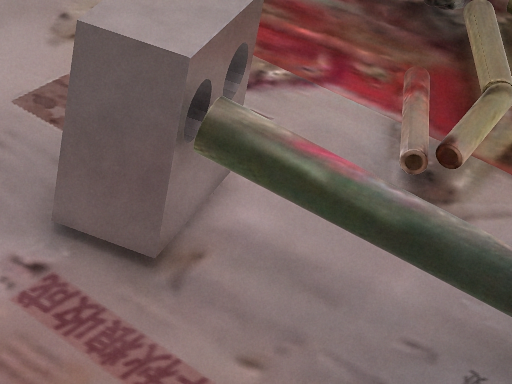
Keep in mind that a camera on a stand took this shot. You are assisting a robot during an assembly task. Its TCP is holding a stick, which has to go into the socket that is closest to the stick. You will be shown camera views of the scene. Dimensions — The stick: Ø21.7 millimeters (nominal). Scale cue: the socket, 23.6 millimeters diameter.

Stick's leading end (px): (207, 123)
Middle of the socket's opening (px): (197, 110)
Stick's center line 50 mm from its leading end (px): (334, 189)
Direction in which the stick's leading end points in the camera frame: [-0.88, -0.46, 0.14]
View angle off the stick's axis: 79°
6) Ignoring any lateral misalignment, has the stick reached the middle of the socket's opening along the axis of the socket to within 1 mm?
No
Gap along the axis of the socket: 6 mm
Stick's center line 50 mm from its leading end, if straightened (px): (341, 169)
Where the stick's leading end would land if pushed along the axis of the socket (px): (192, 118)
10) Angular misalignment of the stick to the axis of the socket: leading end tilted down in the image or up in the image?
Up
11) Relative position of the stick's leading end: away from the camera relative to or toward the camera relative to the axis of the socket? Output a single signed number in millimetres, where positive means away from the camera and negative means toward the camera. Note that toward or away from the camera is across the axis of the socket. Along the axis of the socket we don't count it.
-4
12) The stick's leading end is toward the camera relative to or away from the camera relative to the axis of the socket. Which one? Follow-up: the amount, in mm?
Toward, 4 mm
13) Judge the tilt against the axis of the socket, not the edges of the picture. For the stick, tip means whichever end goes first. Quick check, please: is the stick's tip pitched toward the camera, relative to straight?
Yes
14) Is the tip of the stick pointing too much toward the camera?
Yes
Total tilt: 9°
